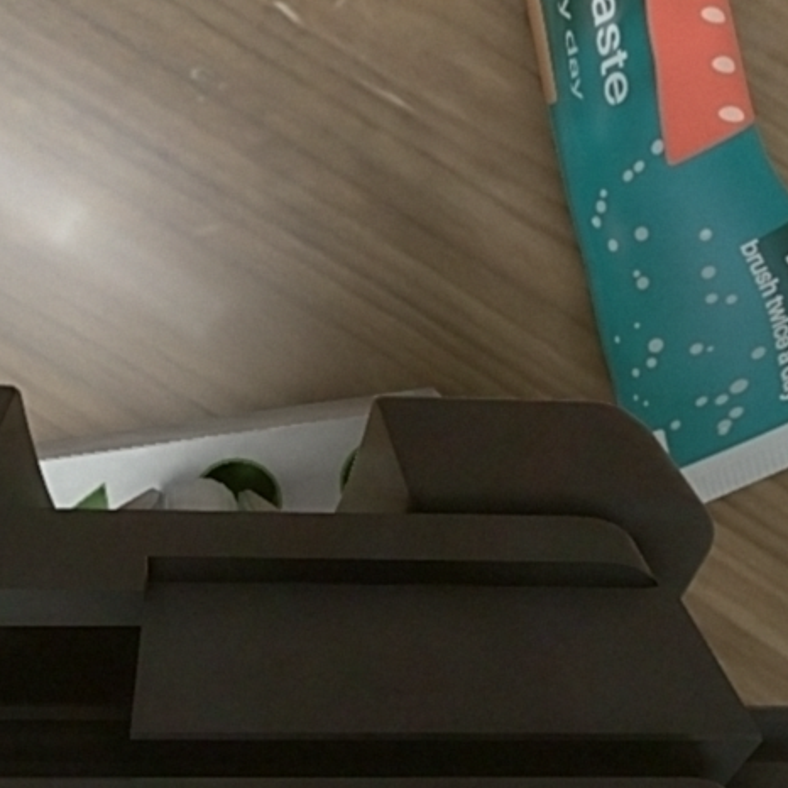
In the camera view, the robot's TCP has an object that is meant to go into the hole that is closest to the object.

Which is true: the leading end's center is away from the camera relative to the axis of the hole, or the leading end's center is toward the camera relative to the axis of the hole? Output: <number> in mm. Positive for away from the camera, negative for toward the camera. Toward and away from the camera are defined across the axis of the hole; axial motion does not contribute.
2.9
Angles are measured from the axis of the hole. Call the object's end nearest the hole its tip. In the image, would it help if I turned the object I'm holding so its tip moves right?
Yes
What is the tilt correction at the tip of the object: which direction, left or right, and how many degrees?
Right, 5.0°
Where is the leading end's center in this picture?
(199, 515)
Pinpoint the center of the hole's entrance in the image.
(236, 502)
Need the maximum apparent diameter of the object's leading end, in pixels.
79 px
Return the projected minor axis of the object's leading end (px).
74 px
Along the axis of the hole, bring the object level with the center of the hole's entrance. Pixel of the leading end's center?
(199, 511)
